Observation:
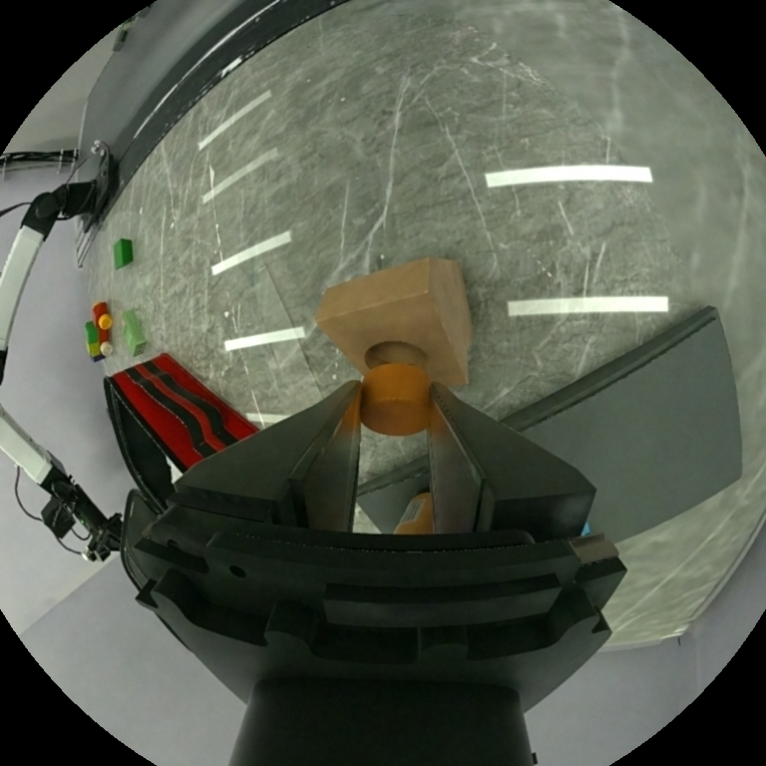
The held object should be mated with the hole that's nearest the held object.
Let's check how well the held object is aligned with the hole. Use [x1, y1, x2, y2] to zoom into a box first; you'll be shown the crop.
[290, 280, 480, 470]
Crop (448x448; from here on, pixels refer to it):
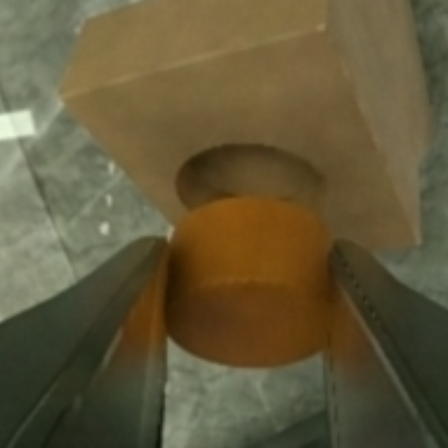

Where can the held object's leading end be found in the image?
(252,251)

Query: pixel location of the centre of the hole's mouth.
(252,193)

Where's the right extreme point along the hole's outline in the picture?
(330,203)

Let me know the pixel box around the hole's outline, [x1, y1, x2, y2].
[175, 143, 331, 236]

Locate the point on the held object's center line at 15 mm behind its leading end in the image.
(250,329)

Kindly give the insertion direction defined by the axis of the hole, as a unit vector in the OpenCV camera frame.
[0.12, -0.85, 0.52]

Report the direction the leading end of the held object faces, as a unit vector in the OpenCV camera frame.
[0.05, -0.80, 0.60]

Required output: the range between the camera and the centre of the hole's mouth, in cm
13.5 cm

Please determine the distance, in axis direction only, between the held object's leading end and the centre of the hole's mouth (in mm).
16.2 mm

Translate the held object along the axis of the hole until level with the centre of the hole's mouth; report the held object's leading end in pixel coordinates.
(261,175)

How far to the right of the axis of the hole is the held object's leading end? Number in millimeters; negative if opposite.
1.3

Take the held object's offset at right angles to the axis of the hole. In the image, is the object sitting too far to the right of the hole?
Yes

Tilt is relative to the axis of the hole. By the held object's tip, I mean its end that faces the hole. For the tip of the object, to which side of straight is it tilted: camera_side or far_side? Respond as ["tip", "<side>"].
["tip", "far_side"]

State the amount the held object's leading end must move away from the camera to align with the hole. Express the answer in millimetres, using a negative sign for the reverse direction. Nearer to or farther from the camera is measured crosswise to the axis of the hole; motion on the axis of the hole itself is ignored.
6.1

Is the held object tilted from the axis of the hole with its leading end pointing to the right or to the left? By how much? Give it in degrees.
left, 4 deg

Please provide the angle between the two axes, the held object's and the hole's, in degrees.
7 deg
